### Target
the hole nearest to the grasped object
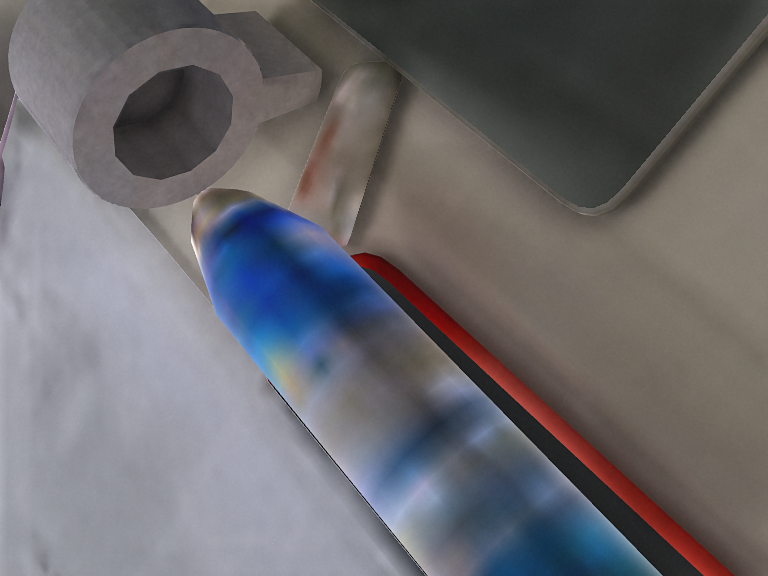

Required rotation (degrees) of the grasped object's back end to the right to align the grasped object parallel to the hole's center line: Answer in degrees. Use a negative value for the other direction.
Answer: -0.6

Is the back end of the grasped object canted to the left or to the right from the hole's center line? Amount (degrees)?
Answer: Right, 0.6°

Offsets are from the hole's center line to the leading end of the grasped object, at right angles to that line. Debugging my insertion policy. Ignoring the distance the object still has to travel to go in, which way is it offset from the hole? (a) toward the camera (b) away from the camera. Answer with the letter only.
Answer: b

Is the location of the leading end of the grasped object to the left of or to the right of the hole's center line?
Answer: Left

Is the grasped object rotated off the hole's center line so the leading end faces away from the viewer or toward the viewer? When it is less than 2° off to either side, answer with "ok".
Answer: ok

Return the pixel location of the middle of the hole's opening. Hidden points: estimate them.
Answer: (176, 125)

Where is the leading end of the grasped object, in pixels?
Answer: (206, 200)

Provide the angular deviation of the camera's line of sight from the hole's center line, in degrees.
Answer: 45.2°

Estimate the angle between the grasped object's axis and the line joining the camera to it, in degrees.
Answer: 51.1°

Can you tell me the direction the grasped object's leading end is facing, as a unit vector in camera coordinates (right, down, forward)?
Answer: [-0.64, -0.65, 0.41]

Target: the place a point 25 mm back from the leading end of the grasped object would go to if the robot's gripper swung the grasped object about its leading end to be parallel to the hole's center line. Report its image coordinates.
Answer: (282, 288)

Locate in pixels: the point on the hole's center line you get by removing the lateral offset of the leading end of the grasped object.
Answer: (218, 172)

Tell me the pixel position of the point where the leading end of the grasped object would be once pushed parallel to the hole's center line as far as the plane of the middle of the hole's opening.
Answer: (166, 153)
